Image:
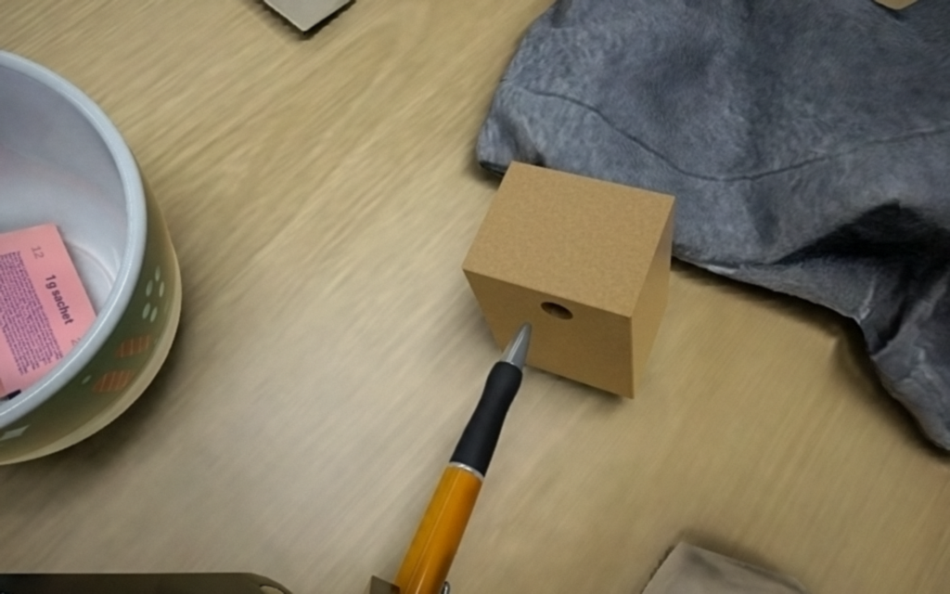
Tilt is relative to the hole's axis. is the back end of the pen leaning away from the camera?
no

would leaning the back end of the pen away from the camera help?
yes

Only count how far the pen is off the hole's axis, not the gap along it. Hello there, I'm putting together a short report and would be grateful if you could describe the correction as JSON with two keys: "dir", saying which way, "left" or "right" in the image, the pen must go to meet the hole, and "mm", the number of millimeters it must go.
{"dir": "right", "mm": 6.8}

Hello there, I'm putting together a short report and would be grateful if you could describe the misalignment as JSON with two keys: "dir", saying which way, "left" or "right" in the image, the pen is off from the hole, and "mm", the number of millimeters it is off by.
{"dir": "left", "mm": 6.8}

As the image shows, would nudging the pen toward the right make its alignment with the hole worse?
No

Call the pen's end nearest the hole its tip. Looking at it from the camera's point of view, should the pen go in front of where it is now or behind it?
behind
